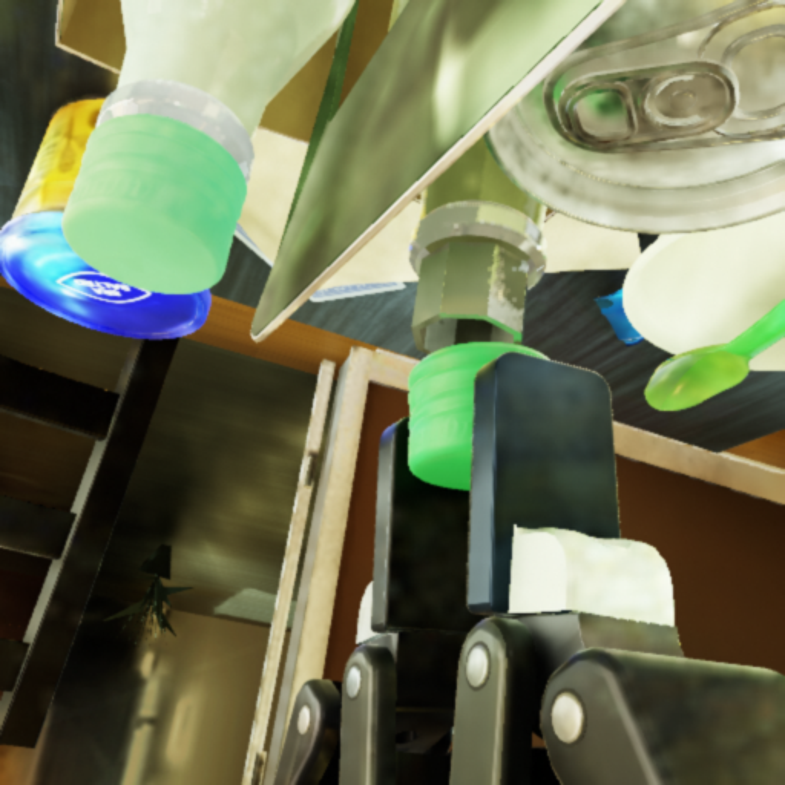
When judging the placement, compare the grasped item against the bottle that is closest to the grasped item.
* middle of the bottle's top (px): x=467, y=341
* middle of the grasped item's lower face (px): x=484, y=370
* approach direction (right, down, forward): [0.14, -0.91, 0.40]
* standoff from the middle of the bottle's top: 6.6 mm
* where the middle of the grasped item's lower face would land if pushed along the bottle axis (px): x=487, y=336
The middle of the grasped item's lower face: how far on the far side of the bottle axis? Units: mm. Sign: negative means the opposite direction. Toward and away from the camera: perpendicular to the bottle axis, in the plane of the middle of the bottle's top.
-2.7
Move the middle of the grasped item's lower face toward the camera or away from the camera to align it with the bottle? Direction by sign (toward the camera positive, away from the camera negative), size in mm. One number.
-2.7
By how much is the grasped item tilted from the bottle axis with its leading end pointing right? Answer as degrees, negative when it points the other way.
-6
